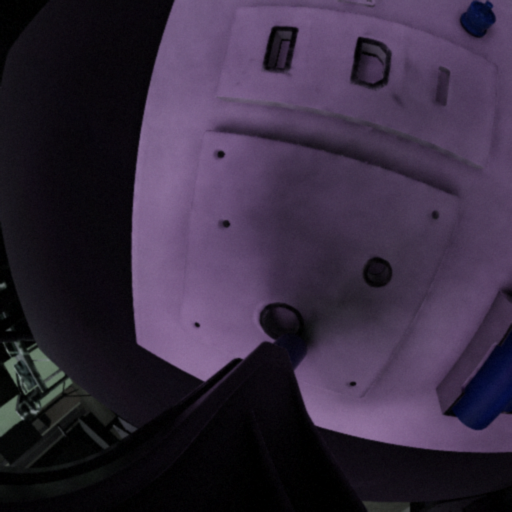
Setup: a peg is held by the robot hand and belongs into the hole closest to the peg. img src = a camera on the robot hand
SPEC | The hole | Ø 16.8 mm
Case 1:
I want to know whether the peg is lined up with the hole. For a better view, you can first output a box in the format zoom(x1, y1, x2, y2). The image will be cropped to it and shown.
zoom(230, 250, 350, 370)
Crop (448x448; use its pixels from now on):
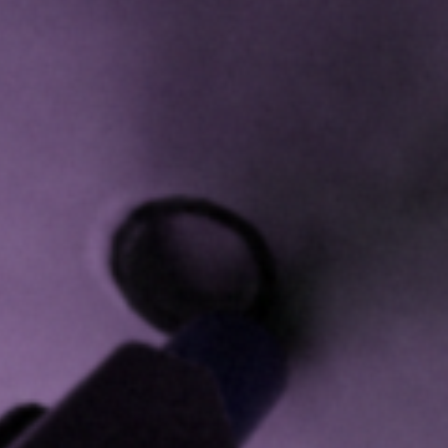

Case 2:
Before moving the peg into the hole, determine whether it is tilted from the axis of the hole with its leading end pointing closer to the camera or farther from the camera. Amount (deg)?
8° farther

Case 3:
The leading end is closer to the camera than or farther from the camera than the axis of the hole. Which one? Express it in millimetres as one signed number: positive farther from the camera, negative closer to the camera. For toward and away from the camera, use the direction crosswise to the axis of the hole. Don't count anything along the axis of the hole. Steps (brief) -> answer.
Leading end at [232, 364], hole at [193, 272]
Gap along the axis ≈ 2.7 mm
Pushed straight in, it lands at [237, 351]
Its miss has a component of 56.5 px farther from the camera
Scale that way ≈ 6.18 px/mm
Offset = 56.5 / 6.18 = 9.1 mm
Final answer: 9.1

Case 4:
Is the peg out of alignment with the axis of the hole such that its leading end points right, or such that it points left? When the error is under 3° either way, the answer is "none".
right

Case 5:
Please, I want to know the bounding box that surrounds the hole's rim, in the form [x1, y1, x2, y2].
[129, 214, 258, 327]

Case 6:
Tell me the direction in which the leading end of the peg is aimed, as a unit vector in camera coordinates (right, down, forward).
[0.50, -0.09, 0.86]
